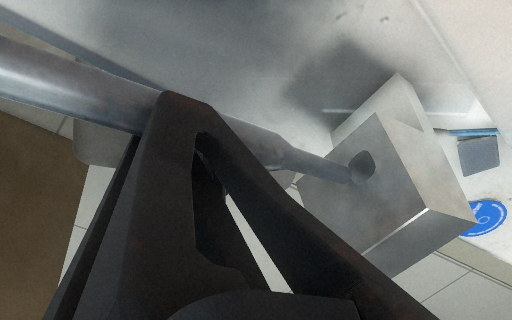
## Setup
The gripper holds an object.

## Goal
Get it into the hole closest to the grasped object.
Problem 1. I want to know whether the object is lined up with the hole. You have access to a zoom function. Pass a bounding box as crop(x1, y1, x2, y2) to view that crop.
crop(290, 120, 400, 230)
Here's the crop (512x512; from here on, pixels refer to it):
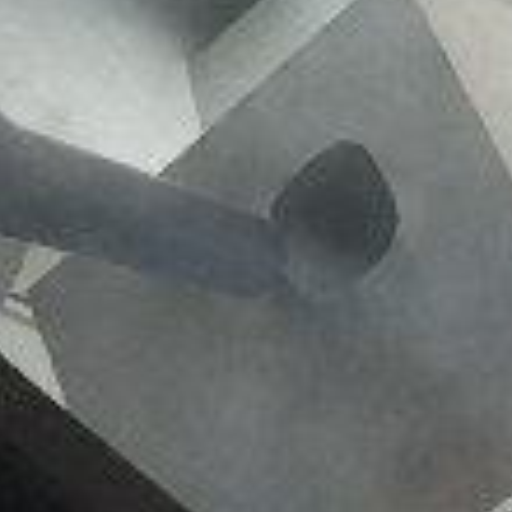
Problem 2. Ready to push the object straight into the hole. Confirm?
No. Move the object 4 mm up in the image and 4 mm closer to the camera. Then push it straight in.
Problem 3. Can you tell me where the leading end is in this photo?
[261, 260]
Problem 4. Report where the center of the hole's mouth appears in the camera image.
[332, 221]
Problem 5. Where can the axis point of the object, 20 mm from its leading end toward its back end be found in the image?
[59, 196]
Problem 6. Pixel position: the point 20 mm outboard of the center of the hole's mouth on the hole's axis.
[137, 155]
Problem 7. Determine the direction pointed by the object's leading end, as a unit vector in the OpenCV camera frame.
[0.77, 0.23, 0.59]
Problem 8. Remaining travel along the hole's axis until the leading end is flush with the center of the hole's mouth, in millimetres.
1 mm
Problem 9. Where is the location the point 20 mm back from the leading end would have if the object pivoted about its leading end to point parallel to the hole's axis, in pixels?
[64, 199]
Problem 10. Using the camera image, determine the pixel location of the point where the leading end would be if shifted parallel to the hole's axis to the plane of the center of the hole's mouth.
[271, 263]
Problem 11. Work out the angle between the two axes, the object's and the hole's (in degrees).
2°
